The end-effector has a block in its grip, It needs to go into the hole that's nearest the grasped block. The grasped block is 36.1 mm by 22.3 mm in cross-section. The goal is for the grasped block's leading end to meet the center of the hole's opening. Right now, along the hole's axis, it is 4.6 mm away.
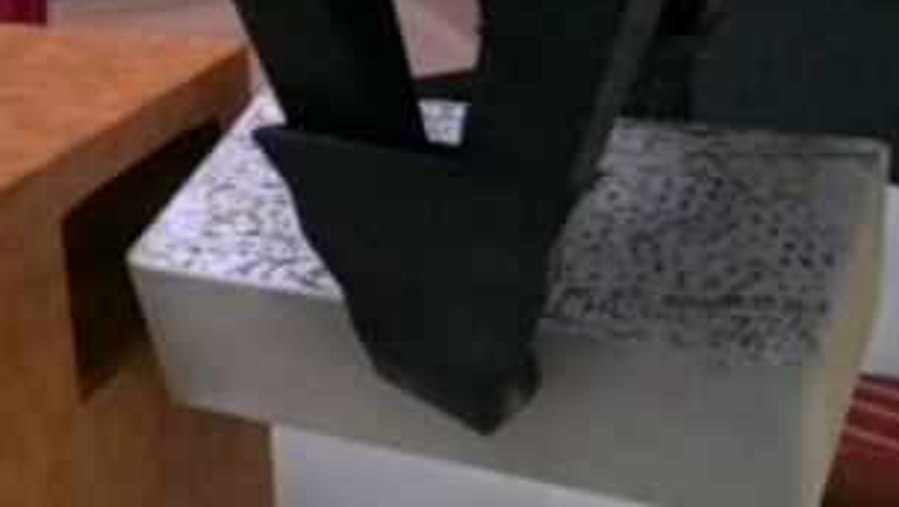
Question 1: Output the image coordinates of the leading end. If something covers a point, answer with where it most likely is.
(217, 237)
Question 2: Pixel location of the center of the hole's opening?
(154, 247)
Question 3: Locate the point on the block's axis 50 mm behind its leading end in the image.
(626, 298)
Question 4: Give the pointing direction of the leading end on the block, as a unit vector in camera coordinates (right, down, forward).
[-0.87, -0.11, 0.47]
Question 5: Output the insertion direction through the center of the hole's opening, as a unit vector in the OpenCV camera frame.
[-0.90, -0.11, 0.42]
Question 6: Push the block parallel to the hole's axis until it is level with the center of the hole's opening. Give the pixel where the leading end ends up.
(184, 233)
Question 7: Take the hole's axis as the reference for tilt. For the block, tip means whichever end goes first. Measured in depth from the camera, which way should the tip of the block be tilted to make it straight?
Toward the camera
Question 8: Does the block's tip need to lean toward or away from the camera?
It needs to lean toward the camera.
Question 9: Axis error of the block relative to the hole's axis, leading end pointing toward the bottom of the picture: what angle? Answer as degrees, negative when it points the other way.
-1
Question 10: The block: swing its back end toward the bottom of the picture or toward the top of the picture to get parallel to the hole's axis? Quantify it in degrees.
Up, 1 deg
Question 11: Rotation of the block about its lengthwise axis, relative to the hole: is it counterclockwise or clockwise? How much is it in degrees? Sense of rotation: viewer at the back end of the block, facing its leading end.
Counterclockwise, 16 deg
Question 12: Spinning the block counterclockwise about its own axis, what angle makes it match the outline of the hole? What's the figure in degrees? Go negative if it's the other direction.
-16
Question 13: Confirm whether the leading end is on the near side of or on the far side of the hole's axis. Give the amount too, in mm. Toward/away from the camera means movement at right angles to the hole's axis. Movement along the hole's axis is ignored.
Far side, 6.9 mm
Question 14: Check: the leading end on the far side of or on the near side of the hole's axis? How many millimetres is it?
Far side, 6.9 mm
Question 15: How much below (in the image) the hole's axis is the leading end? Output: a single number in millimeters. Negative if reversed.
-2.2
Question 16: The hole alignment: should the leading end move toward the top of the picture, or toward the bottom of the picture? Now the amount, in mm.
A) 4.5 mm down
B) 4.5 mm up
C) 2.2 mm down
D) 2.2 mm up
C
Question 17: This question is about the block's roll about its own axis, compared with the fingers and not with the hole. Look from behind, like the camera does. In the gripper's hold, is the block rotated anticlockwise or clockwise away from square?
It's rotated anticlockwise by 17 degrees.
